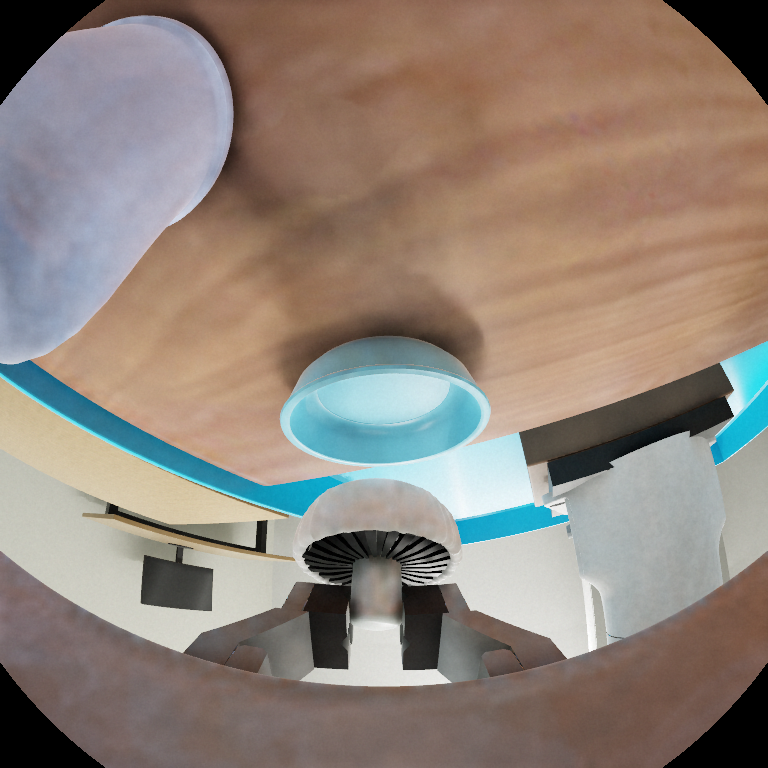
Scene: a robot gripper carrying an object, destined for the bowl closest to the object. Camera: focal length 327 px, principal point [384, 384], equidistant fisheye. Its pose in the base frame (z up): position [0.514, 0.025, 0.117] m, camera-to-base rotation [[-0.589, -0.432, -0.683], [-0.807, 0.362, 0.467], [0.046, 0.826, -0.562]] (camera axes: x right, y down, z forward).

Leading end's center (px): [378, 511]
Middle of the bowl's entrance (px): [386, 431]
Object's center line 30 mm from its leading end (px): [376, 606]
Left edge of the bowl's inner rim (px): [291, 434]
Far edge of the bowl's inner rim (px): [386, 464]
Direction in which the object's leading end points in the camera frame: [0.01, -0.55, 0.83]
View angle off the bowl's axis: 64.2°
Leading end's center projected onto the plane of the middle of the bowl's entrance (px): [375, 427]
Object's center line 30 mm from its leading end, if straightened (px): [382, 610]

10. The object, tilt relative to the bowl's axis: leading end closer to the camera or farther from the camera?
Farther

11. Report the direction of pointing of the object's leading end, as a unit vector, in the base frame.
[-0.33, 0.18, -0.92]

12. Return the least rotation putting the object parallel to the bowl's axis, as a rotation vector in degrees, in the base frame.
[-11, -20, 0]

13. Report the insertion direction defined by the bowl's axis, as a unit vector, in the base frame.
[0.00, 0.00, -1.00]

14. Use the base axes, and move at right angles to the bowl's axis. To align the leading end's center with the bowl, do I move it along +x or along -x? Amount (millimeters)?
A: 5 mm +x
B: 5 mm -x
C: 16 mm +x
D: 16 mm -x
B

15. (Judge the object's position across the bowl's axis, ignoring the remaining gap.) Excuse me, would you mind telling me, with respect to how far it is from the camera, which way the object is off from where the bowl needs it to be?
Too near the camera

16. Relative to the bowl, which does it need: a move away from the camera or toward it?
away

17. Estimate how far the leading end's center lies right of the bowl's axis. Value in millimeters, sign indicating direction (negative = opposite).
-4

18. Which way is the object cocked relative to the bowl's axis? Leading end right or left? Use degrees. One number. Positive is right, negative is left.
+2.6

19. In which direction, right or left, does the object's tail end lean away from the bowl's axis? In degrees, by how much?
Left, 2.6°
